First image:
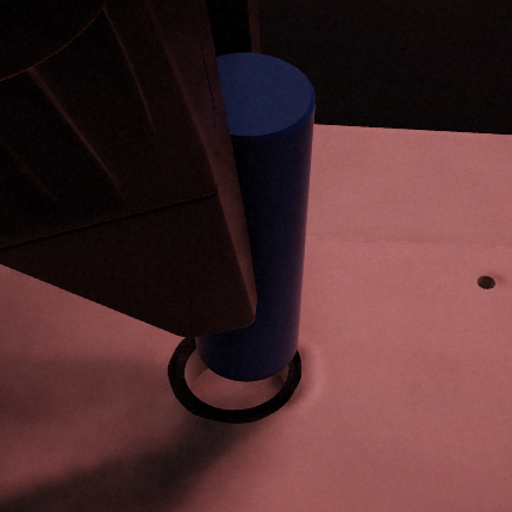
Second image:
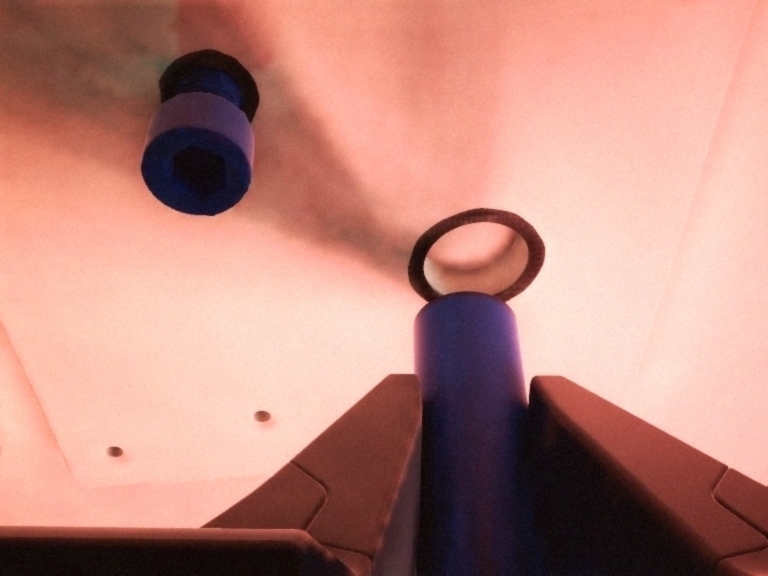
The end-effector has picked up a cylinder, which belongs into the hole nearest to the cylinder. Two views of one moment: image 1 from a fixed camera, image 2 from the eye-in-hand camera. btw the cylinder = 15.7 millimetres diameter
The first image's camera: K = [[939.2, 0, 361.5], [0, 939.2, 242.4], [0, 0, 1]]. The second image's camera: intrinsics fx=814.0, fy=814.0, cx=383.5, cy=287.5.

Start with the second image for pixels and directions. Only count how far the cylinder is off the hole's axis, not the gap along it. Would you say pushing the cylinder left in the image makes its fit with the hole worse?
Yes

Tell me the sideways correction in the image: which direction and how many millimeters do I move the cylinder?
Right, 4.0 mm

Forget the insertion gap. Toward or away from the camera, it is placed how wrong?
Too far away from the camera

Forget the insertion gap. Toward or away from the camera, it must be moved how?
Toward the camera

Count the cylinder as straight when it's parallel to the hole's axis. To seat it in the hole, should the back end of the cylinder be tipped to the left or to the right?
right

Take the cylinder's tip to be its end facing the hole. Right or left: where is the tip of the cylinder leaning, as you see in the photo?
right
